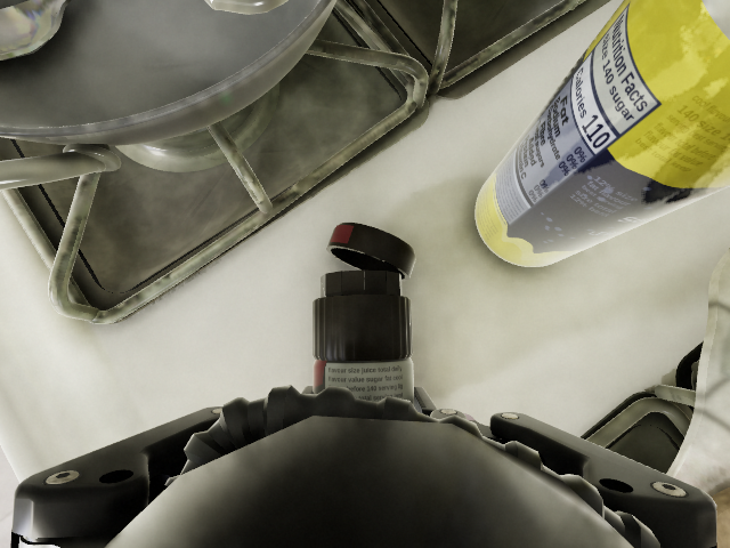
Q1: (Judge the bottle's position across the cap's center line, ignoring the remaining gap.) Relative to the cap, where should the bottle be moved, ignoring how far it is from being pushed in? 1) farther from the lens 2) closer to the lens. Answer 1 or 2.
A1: 1

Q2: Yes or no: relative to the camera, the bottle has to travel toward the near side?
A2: No

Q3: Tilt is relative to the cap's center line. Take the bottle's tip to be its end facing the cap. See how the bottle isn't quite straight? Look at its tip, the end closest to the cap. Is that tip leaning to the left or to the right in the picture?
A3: Left

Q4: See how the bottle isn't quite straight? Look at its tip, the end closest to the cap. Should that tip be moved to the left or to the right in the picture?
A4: Right

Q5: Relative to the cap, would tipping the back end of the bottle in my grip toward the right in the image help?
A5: No
